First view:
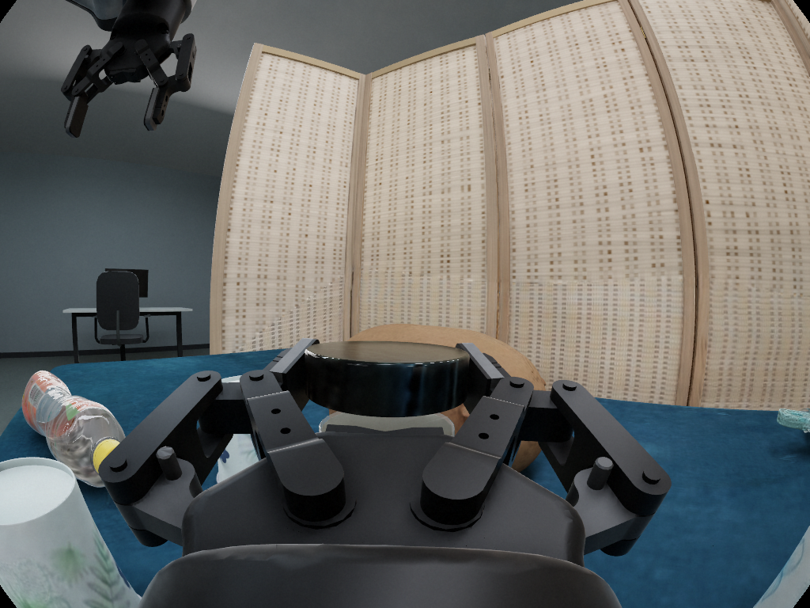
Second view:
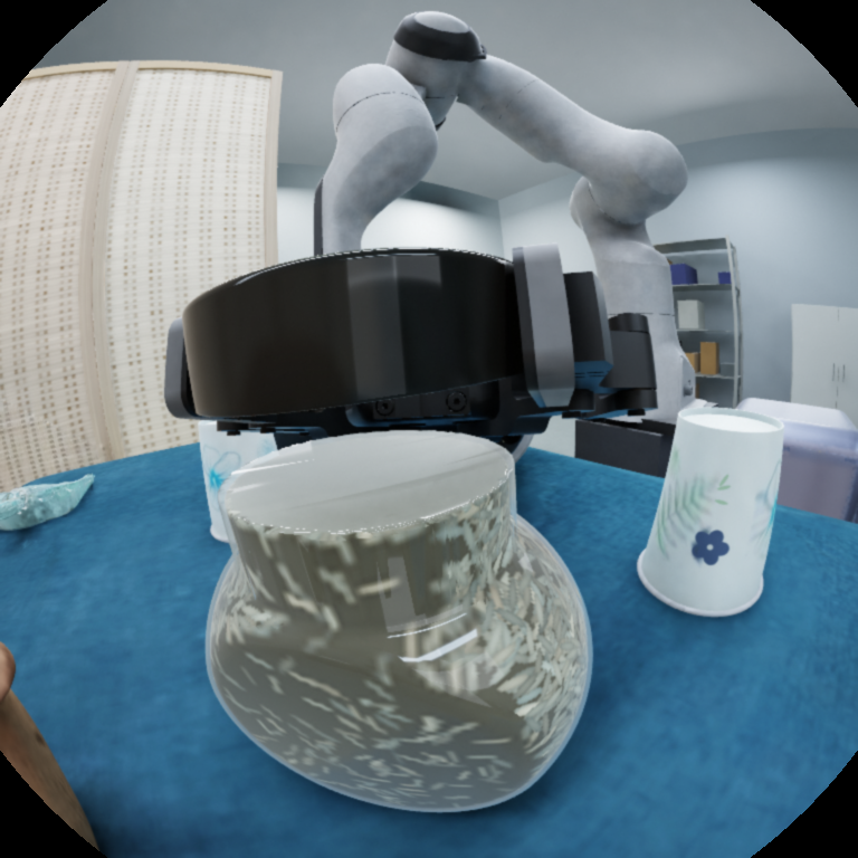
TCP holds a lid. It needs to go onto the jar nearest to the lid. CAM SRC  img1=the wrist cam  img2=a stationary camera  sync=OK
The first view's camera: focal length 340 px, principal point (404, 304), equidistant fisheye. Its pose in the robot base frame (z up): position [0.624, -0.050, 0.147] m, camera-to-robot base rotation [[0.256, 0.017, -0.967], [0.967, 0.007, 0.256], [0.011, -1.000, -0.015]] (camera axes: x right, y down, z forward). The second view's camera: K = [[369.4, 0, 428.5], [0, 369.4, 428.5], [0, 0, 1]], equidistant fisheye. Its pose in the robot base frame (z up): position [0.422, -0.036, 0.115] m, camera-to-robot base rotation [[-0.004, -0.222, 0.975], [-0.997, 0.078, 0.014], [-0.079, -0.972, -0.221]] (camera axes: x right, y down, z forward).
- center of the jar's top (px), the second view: (363, 462)
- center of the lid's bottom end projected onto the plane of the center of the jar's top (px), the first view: (386, 427)
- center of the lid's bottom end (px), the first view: (386, 391)
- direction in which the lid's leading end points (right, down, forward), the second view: [0.10, 0.97, 0.23]
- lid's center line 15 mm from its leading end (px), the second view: (353, 304)

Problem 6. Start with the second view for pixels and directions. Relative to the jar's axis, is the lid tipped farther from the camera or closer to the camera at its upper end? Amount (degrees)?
0°
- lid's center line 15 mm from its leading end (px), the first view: (387, 355)
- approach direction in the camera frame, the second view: [0.08, 0.97, 0.22]

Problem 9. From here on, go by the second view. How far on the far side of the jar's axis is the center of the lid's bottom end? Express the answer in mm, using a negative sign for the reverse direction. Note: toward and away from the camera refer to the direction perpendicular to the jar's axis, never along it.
3.8

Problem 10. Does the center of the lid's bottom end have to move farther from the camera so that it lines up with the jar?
no
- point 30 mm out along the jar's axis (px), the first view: (386, 355)
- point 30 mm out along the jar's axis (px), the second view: (346, 305)
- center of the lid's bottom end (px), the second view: (362, 379)
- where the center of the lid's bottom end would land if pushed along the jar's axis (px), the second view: (371, 455)
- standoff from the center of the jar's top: 15.6 mm
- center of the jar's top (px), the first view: (386, 423)
